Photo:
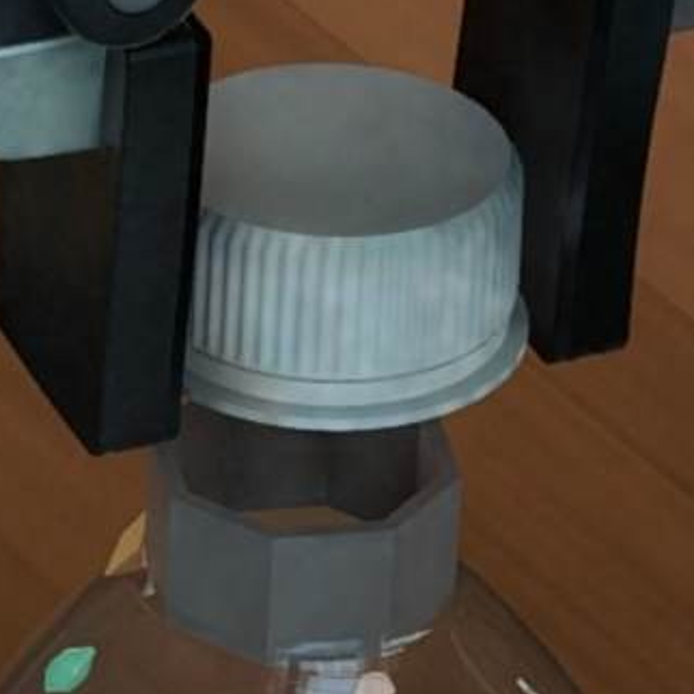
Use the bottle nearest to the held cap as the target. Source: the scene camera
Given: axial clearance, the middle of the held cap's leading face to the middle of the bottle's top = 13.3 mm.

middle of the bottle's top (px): [304, 452]
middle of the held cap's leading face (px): [326, 328]
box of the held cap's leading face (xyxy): [124, 227, 527, 433]
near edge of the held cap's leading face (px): [320, 433]
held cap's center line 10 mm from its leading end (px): [330, 213]
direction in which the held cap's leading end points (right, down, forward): [-0.03, 0.88, 0.48]
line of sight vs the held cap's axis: 59 degrees
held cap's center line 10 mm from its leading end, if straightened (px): [332, 215]
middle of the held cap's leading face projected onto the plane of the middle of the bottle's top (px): [318, 475]

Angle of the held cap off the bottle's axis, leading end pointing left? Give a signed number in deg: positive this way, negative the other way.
-1

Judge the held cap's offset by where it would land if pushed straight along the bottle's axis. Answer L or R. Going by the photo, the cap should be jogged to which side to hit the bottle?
L

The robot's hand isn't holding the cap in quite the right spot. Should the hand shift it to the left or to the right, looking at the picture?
It should shift it to the left.

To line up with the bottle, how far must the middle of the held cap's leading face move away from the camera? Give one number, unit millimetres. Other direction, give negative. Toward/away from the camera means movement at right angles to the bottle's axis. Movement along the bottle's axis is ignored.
3.0

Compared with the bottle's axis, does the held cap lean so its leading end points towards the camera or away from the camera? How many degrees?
1 degree towards
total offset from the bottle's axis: 3.2 mm
